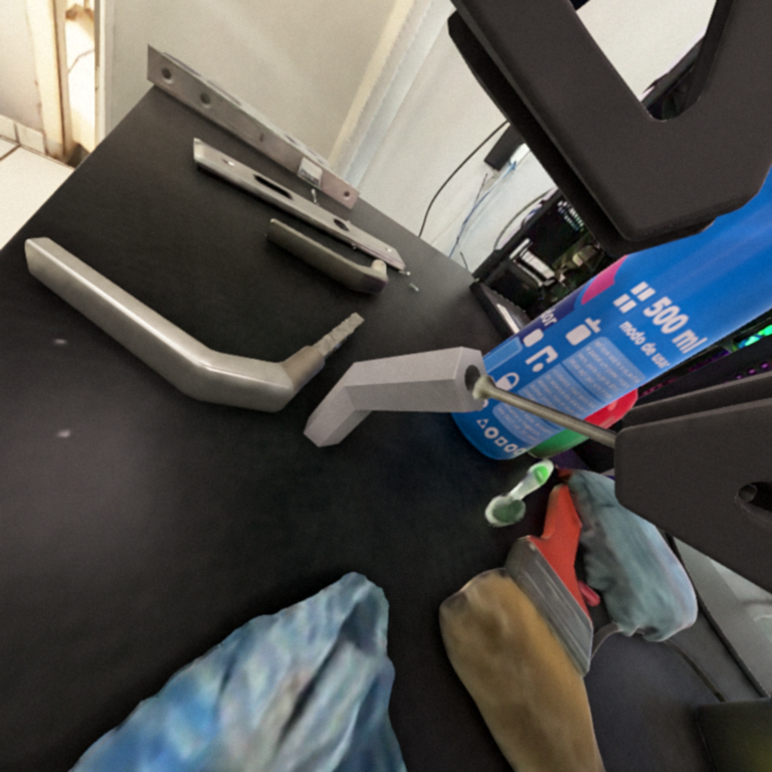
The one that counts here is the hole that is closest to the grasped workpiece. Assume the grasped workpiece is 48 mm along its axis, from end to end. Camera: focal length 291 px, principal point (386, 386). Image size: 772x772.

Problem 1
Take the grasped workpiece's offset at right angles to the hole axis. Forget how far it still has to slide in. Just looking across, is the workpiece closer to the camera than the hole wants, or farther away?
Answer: closer

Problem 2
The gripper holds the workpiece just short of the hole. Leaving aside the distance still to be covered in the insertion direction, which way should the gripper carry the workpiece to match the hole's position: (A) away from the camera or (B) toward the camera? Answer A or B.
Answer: A

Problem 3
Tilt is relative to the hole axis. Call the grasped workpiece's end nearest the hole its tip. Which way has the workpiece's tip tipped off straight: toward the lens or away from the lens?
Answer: Toward the lens, by 3.0°.

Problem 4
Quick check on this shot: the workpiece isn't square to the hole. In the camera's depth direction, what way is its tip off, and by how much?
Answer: Toward the camera, 3.0°

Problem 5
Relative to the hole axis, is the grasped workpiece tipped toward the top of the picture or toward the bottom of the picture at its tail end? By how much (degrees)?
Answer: 24.8° down

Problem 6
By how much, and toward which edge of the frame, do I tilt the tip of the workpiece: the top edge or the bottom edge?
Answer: 24.8° toward the bottom edge

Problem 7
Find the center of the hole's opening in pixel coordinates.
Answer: (473, 379)

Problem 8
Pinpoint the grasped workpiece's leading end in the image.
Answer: (480, 386)

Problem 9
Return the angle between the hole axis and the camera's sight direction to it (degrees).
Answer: 63.0

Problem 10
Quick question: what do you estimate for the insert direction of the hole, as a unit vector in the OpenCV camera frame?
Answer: [-0.72, 0.04, 0.69]

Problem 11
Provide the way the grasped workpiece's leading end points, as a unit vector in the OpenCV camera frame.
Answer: [-0.71, -0.38, 0.59]

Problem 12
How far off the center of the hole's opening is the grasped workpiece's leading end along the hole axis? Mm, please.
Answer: 2.4 mm

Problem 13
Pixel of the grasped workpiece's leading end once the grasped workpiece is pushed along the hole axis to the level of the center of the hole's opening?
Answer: (471, 386)
